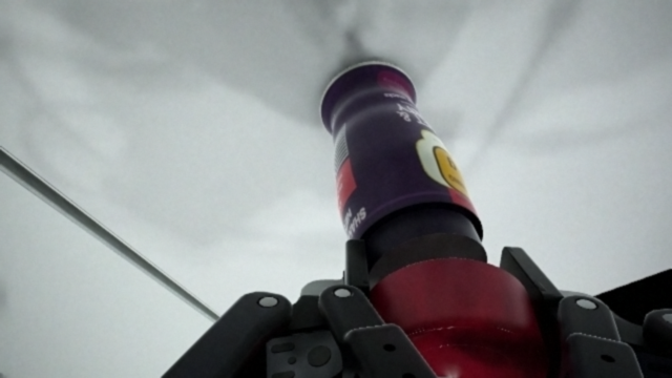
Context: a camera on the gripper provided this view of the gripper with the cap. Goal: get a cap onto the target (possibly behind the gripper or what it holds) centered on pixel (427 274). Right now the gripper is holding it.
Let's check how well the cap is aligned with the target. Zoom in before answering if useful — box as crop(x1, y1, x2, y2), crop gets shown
crop(320, 78, 620, 378)
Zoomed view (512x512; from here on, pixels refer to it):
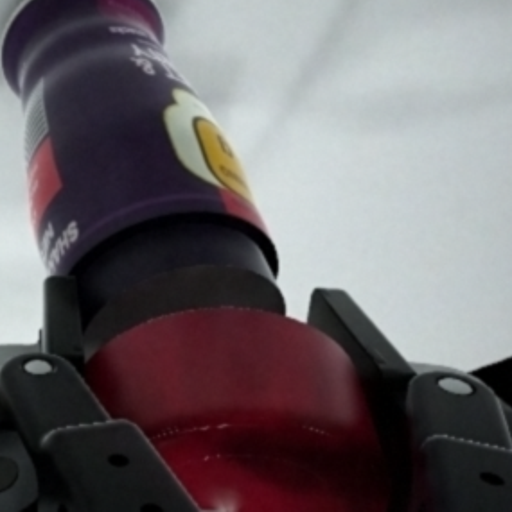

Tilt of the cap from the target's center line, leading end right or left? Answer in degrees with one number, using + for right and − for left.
8

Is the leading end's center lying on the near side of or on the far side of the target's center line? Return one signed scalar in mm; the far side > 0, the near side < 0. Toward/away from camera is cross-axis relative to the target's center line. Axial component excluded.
-5.9

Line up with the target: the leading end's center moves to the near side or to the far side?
Far side

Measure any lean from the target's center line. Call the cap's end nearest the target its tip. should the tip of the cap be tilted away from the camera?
no

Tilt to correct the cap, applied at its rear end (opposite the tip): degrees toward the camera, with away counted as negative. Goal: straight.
-8°

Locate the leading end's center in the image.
(211, 405)

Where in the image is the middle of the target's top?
(183, 336)

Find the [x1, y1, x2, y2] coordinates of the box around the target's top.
[81, 265, 284, 396]

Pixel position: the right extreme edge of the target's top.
(286, 303)

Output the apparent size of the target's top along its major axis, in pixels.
211 px

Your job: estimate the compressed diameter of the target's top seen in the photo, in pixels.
120 px

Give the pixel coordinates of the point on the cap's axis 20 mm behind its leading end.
(228, 508)

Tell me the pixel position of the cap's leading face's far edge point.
(235, 483)

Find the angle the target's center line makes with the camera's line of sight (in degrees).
56 degrees

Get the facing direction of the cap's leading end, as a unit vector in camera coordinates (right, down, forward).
[0.04, -0.61, 0.79]

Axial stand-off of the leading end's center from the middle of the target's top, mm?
19.7 mm

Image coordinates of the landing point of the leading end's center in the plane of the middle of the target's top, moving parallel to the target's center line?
(180, 319)
